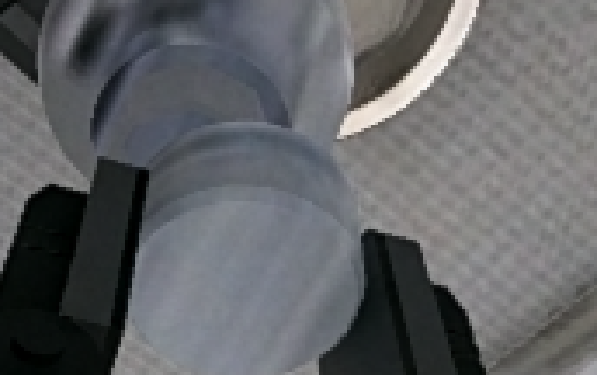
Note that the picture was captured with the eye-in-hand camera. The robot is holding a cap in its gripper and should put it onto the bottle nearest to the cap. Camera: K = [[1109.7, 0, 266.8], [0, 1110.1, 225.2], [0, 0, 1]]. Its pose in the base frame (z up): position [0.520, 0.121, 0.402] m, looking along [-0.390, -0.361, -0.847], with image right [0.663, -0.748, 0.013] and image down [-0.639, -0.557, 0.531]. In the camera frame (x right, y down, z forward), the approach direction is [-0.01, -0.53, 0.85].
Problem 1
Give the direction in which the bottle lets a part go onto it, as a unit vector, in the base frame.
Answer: [0.00, 0.00, -1.00]
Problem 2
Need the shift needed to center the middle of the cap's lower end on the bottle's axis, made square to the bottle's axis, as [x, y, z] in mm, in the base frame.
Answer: [-5.6, 6.2, 0.0]
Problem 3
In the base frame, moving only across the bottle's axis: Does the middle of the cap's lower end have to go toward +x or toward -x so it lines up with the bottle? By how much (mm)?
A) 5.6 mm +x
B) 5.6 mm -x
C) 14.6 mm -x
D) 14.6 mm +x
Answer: B
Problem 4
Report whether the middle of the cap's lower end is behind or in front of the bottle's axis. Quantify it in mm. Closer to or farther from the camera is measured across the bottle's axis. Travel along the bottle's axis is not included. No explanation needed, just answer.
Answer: 0.7 mm in front
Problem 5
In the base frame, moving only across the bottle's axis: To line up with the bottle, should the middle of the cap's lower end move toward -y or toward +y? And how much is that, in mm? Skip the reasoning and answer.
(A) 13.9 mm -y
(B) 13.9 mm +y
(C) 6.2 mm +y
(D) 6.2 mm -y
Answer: C
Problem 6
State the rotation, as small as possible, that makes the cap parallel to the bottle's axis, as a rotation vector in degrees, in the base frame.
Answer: [-2, 4, 0]
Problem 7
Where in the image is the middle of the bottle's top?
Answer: [187, 179]
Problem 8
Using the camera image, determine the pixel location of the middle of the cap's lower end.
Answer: [243, 218]
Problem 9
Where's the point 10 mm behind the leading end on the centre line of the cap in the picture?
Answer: [242, 263]
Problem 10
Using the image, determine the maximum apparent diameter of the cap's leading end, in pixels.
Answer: 227
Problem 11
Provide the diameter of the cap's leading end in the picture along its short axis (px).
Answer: 183
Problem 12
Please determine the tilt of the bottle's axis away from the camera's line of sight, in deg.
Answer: 30
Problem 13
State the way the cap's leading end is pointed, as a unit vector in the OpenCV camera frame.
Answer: [0.00, -0.59, 0.81]
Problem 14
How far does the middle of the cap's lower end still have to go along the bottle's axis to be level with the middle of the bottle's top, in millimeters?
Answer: 11.2 mm
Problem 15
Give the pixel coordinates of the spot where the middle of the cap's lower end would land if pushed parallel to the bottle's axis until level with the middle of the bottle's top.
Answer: [244, 178]
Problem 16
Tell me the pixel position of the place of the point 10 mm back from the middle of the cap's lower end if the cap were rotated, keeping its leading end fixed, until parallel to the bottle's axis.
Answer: [243, 258]
